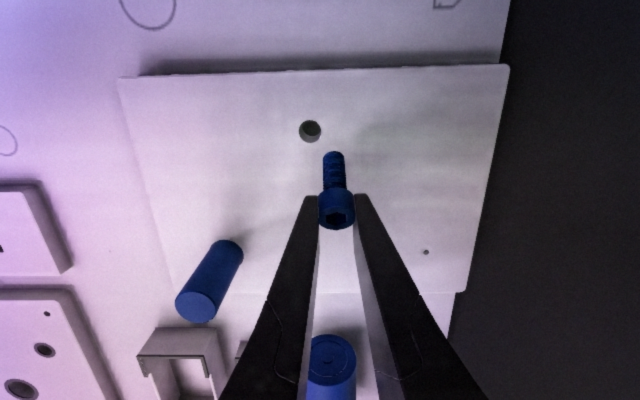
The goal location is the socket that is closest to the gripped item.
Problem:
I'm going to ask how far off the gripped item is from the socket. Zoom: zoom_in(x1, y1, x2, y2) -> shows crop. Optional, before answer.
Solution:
zoom_in(290, 110, 420, 240)
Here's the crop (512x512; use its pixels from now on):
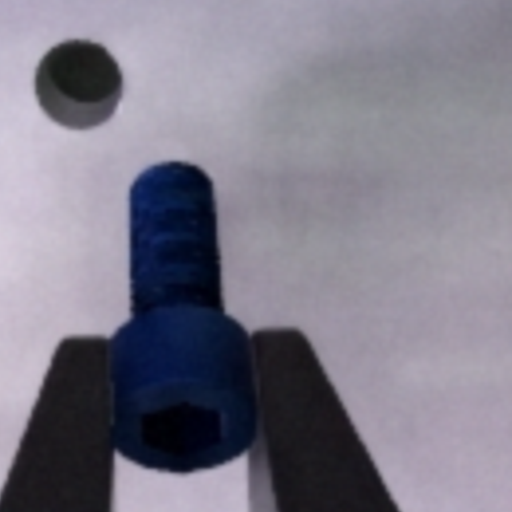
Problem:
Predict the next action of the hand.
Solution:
Tilt the gripped item's back end 27° up in the image, pivoting on its leading end. Move the gripped item 9.5 mm left and 7.7 mm up in the image. Then slide it straight in.
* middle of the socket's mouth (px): (79, 85)
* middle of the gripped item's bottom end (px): (171, 190)
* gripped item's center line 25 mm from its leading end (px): (181, 397)
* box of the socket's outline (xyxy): [36, 40, 122, 127]
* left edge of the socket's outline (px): (35, 84)
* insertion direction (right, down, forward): [0.03, -0.39, 0.92]
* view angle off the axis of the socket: 11°
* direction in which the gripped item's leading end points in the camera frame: [-0.01, -0.77, 0.64]
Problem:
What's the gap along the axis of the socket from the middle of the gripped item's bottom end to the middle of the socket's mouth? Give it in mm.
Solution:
Hard to tell when looking along the axis: probably 10 to 24 mm. A look from the side would help.
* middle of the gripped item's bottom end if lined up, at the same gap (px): (70, 108)
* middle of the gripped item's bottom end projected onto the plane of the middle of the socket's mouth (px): (170, 159)
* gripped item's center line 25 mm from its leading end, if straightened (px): (174, 275)
